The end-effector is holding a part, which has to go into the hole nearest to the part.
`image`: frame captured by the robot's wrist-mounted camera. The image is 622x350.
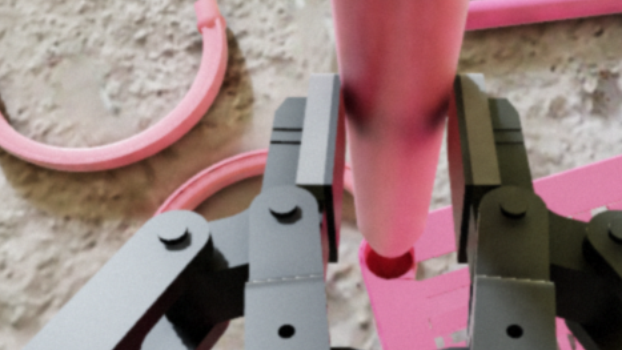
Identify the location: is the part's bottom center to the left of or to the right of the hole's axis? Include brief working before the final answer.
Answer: Bottom at (391, 235), hole at (389, 254)
Gap along the axis ≈ 31.4 mm
Pushed straight in, it lands at (391, 251)
Its miss has a component of 2.2 px to the right
Scale that way ≈ 2.36 px/mm
Offset = 2.2 / 2.36 = 0.9 mm
=> Right
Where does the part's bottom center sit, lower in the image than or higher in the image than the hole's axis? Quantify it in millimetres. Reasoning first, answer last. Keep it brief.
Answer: Bottom at (391, 235), hole at (389, 254)
Gap along the axis ≈ 31.4 mm
Pushed straight in, it lands at (391, 251)
Its miss has a component of 3.6 px toward the top of the picture
Scale that way ≈ 2.32 px/mm
Offset = 3.6 / 2.32 = 1.6 mm
=> Higher, 1.6 mm
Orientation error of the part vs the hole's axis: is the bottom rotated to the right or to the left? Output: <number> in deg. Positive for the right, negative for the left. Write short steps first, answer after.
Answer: Bottom at (391, 235)
50 mm back along its center line: (392, 195)
If it were straight, that would be at (390, 201)
The difference has a component of 2.0 px to the right
At about 3.1 px/mm, that's 2.0 / 3.1 = 0.6 mm
Its top leans asin(0.6 / 50) = 1° that way, so its bottom points to the left
=> -1
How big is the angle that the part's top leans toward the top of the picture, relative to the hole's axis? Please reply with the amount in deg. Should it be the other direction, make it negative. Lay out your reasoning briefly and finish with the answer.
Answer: Bottom at (391, 235)
50 mm back along its center line: (392, 195)
If it were straight, that would be at (390, 201)
The difference has a component of 5.7 px toward the top of the picture
At about 3.0 px/mm, that's 5.7 / 3.0 = 1.9 mm
Its top leans asin(1.9 / 50) = 2° that way, so its bottom points toward the bottom of the picture
=> 2
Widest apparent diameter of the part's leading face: 47 px
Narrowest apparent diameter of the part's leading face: 45 px
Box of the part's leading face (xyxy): [367, 212, 414, 257]
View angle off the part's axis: 15°
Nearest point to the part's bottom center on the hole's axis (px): (388, 238)
